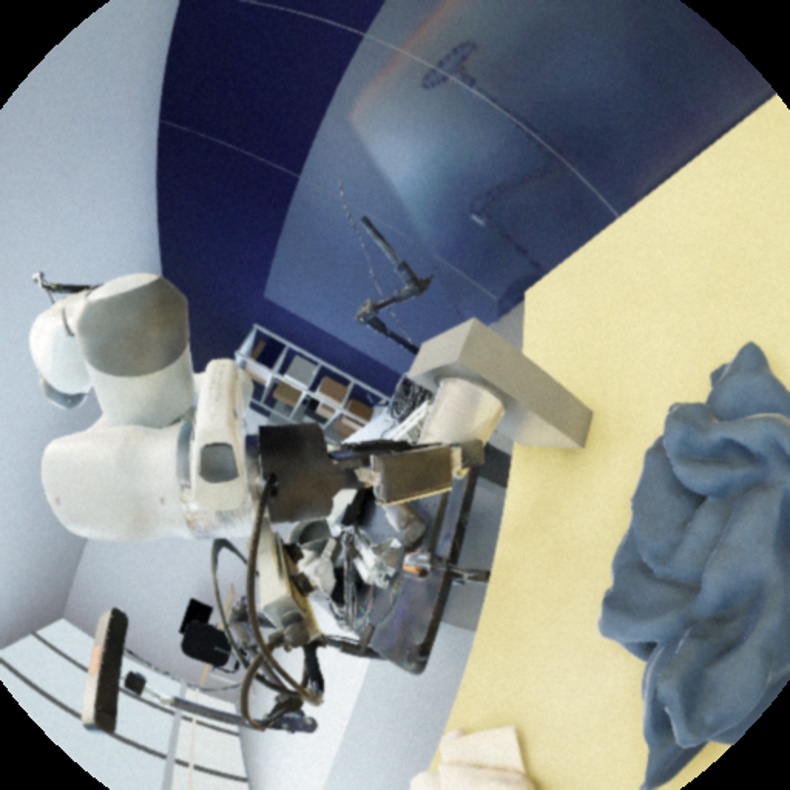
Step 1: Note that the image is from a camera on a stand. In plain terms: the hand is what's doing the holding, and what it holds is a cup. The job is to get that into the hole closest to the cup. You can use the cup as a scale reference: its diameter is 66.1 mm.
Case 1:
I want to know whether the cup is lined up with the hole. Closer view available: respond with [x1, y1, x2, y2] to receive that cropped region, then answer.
[400, 320, 560, 480]
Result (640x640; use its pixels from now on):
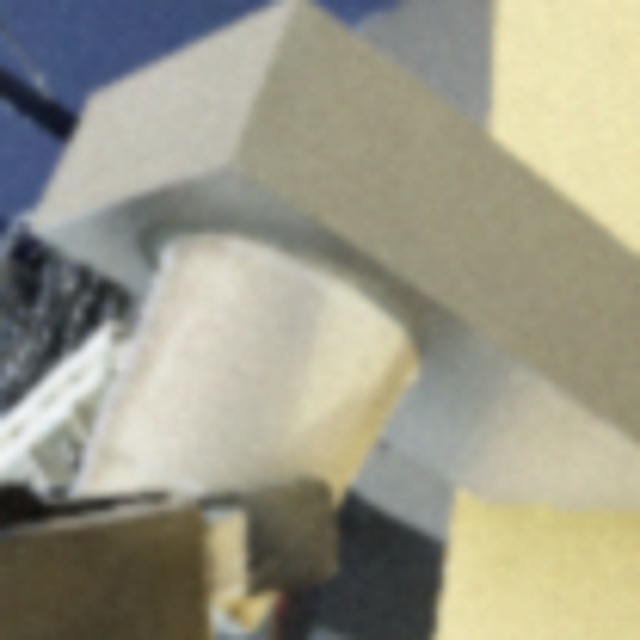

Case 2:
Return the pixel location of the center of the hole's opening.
(280, 298)

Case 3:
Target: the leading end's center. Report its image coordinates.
(291, 313)

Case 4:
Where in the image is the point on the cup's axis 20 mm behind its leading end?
(254, 387)

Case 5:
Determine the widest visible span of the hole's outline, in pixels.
279 px

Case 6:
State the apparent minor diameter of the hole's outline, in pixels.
91 px

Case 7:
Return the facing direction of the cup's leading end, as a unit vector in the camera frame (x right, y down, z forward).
[0.49, -0.83, 0.27]

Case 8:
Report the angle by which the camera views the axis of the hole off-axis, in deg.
71°

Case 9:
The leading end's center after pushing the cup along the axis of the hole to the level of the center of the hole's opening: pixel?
(299, 292)

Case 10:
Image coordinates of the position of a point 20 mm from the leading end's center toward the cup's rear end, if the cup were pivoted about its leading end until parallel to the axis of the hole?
(260, 391)

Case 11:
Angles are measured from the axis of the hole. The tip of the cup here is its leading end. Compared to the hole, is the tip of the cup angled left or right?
Right.

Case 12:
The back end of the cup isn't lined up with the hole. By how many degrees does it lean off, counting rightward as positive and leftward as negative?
-5°

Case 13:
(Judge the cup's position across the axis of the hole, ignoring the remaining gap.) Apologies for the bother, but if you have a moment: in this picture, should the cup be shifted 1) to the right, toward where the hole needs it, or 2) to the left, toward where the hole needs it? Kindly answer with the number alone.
2

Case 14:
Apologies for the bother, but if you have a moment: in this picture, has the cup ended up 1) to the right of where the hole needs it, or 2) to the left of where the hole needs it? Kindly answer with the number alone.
1

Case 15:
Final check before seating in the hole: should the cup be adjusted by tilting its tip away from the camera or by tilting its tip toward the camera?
It should be adjusted by tilting its tip 3° toward the camera.

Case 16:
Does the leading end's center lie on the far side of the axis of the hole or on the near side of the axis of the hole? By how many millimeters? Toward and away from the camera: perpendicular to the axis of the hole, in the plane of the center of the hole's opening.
Unclear from this view: somewhere between 17.0 mm to the near side and 2.0 mm to the far side. I'd look again from closer, or from another side.
